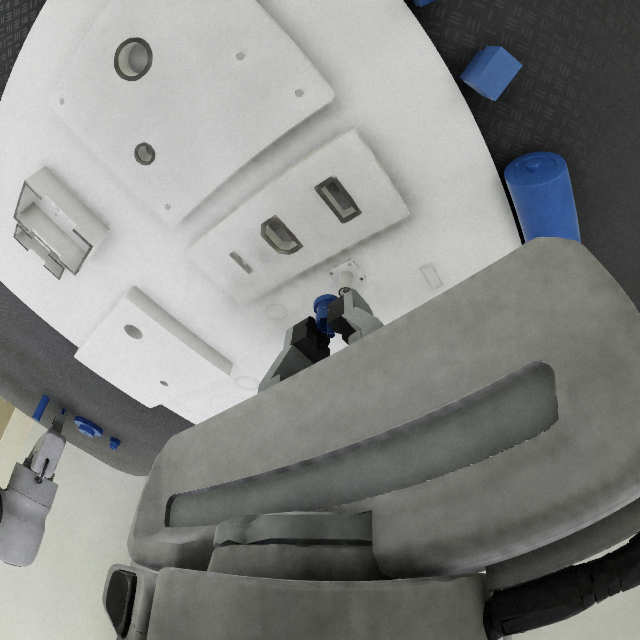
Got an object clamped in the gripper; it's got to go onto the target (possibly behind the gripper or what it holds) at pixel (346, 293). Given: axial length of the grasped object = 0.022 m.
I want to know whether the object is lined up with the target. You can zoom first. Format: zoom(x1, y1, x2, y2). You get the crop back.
zoom(290, 280, 390, 380)
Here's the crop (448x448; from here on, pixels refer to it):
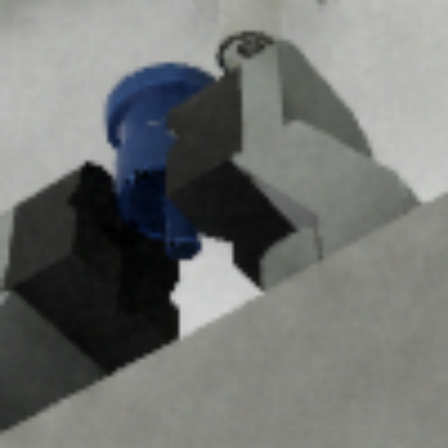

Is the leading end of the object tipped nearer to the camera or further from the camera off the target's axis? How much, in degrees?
further, 1°

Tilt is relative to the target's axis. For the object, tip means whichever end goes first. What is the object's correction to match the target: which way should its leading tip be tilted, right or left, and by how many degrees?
Right, 9 degrees

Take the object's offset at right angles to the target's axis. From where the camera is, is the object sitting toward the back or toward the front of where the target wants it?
front

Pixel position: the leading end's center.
(165,107)

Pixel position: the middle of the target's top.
(251,60)

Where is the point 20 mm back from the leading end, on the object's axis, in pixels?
(182,235)

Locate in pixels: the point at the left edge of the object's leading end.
(103,109)

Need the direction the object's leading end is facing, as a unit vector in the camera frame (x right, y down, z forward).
[-0.07, -0.72, 0.69]

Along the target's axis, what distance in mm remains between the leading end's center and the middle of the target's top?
10.7 mm

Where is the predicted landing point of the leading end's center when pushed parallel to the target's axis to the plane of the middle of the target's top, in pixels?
(171,46)

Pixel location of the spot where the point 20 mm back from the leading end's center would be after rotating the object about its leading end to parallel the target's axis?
(152,236)
